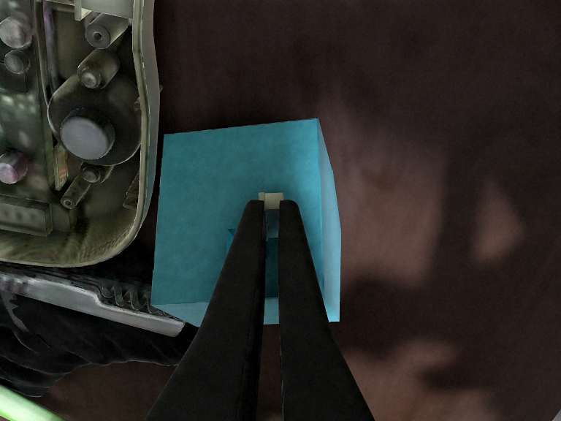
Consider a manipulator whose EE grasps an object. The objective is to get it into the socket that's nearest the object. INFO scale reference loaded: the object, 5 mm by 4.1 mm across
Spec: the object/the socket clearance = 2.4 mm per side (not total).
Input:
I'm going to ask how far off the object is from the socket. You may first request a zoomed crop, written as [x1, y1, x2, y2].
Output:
[230, 150, 380, 300]
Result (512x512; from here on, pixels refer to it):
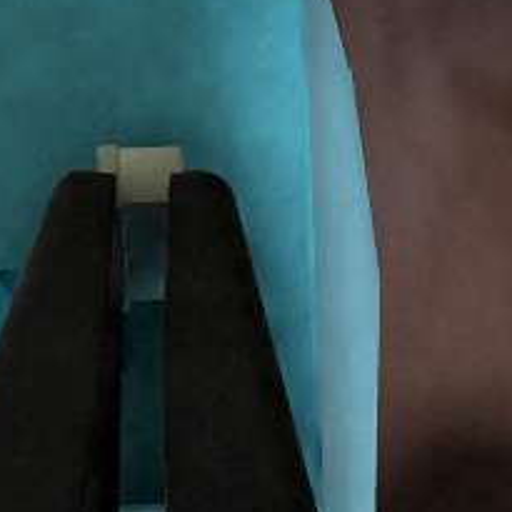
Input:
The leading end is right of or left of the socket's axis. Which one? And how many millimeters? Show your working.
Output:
Leading end at (146, 279), socket at (57, 327)
Gap along the axis ≈ 2.4 mm
Pushed straight in, it lands at (154, 290)
Its miss has a component of 96.2 px right
Scale that way ≈ 14.4 px/mm
Offset = 96.2 / 14.4 = 6.7 mm
Answer: right, 6.7 mm
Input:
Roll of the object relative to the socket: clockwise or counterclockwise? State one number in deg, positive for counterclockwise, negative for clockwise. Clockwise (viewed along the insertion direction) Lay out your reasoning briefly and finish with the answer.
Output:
Across its leading end, its midline runs from (109, 281) to (184, 277)
Matched to the socket, that would run from (109, 279) to (184, 278)
So it's rolled about 3° counterclockwise
Answer: +3
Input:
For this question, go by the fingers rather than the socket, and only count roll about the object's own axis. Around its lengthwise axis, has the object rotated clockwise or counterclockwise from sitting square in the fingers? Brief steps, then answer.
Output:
Across its leading end, its midline runs from (109, 281) to (184, 277)
Square in the fingers, that would run from (109, 278) to (184, 279)
So it's rolled about 4° counterclockwise
Answer: counterclockwise
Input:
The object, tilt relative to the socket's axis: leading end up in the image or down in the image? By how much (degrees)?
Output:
down, 1 degree
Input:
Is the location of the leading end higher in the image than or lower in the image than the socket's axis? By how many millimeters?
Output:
higher, 2.2 mm
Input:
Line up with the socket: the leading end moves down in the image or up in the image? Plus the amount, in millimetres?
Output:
down, 2.2 mm
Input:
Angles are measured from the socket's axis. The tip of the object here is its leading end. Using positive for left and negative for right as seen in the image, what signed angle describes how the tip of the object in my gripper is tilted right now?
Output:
11°
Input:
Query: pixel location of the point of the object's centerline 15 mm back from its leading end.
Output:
(142, 193)
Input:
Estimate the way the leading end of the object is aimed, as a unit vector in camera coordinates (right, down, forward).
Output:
[0.00, 0.37, 0.93]
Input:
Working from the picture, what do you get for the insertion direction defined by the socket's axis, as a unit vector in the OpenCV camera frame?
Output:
[0.20, 0.35, 0.92]
